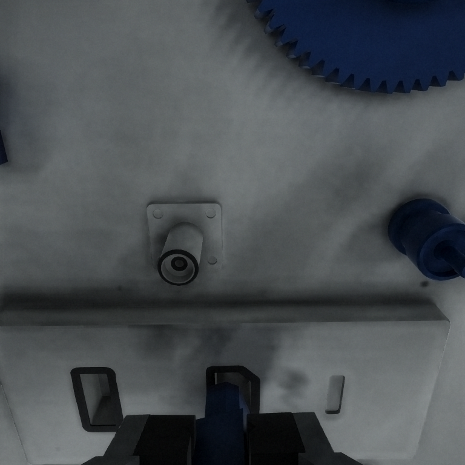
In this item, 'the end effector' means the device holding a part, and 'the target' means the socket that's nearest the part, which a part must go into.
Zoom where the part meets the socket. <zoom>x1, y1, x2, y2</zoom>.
<zoom>140, 295, 310, 465</zoom>
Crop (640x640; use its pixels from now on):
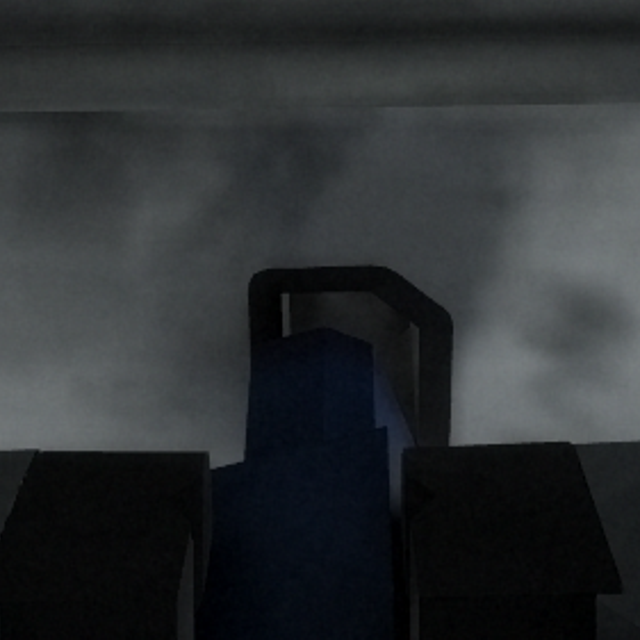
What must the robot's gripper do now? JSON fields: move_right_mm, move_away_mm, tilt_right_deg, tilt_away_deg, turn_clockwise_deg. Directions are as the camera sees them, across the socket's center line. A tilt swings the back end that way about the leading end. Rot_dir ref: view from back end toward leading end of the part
{"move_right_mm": 0.4, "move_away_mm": -0.4, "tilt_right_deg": 0, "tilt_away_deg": 0, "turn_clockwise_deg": 0}
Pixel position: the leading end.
[346, 419]
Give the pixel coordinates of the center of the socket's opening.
[351, 389]
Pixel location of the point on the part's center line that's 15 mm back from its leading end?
[348, 622]
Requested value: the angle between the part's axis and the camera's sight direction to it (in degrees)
49°
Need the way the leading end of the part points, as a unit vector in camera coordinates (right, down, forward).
[-0.01, -0.40, 0.91]
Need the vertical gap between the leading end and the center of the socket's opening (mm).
2.2 mm
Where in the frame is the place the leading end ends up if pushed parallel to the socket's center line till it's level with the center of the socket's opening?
[345, 394]
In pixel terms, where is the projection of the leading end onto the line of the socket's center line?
[351, 415]
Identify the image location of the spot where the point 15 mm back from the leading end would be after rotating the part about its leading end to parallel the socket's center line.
[348, 621]
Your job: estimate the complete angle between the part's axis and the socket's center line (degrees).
0°
